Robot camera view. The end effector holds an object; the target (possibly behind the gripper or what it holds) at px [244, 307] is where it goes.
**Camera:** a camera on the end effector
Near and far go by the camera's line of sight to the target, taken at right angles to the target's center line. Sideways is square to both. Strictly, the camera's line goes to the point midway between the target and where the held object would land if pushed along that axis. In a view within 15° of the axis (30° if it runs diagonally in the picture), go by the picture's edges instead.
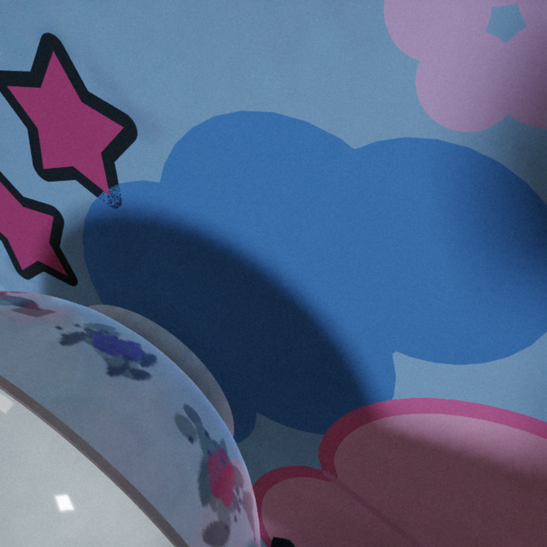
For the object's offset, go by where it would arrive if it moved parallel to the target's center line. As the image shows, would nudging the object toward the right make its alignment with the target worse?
No

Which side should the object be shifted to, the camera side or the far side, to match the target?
The camera side, 7.4 mm.

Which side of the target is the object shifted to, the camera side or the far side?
The far side, 7.4 mm.

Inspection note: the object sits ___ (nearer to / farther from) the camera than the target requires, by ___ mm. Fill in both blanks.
Farther from, 7.4 mm
